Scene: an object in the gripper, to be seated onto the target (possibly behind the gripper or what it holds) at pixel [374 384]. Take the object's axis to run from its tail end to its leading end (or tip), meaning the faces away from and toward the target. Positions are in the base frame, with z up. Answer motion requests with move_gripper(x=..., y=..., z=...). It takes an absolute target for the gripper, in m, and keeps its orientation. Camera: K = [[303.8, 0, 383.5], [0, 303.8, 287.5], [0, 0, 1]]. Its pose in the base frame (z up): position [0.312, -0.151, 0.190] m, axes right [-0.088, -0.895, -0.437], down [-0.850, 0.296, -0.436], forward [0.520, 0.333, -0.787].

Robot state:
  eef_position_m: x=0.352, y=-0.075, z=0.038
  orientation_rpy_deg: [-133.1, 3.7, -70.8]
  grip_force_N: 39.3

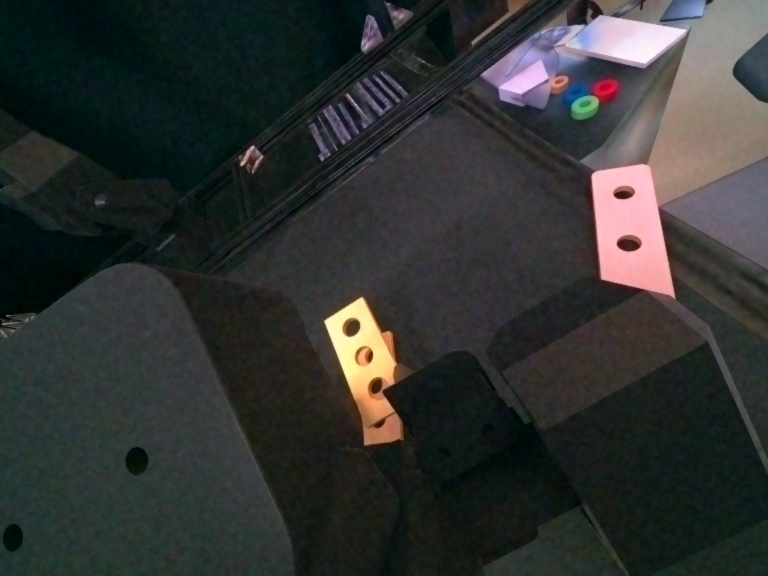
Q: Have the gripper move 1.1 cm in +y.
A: move_gripper(x=0.352, y=-0.064, z=0.038)
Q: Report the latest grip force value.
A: 39.3 N
